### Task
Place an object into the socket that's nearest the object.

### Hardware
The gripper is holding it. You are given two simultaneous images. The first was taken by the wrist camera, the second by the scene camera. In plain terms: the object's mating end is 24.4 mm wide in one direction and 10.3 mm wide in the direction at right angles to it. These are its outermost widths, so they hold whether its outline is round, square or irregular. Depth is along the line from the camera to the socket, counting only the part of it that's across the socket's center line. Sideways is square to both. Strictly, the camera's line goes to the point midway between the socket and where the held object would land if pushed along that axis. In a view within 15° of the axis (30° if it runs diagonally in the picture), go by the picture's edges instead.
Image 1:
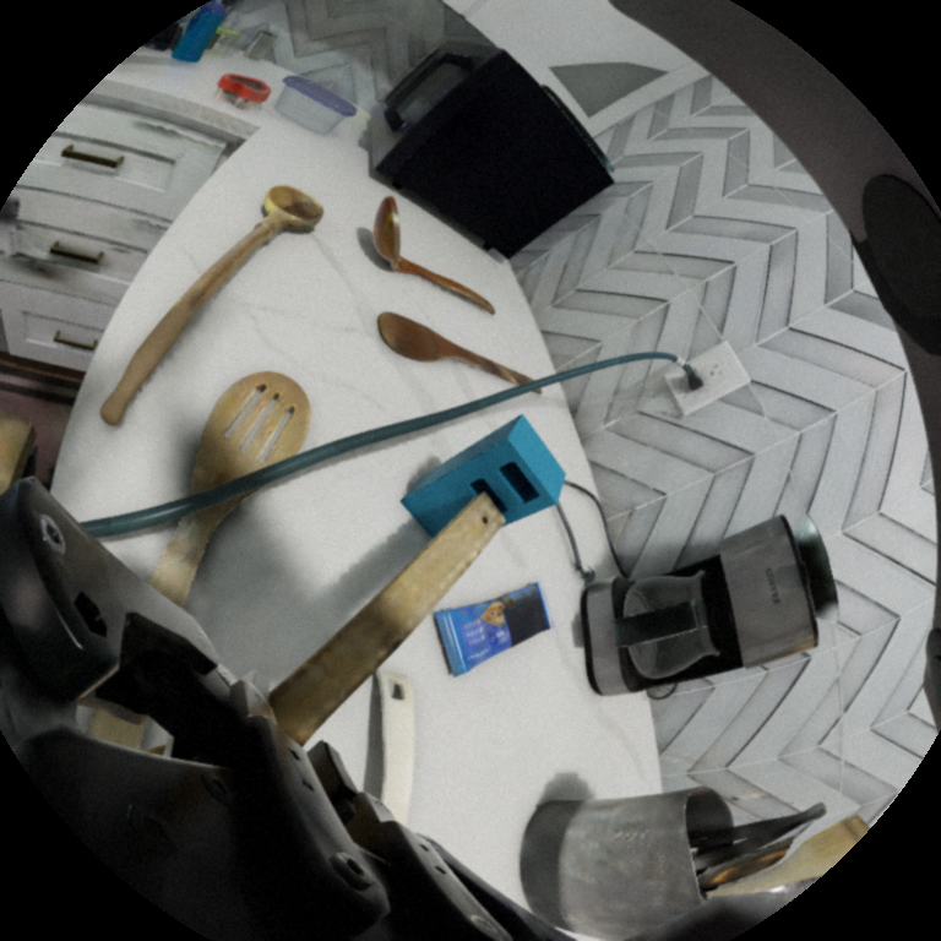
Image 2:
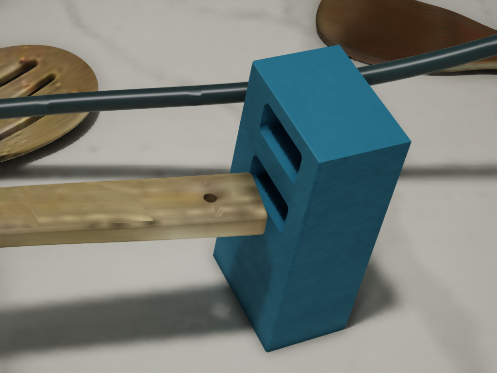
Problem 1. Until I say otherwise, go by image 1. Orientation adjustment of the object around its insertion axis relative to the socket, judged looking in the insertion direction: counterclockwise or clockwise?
clockwise
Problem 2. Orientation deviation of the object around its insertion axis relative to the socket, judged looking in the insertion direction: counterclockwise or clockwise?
counterclockwise
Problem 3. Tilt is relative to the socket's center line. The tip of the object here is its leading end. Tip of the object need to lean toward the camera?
Yes
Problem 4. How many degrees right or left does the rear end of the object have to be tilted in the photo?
9° right.
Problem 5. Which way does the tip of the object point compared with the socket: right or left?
Right
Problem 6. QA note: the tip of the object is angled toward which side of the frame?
Right
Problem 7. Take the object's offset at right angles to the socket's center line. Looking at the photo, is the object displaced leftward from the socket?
No
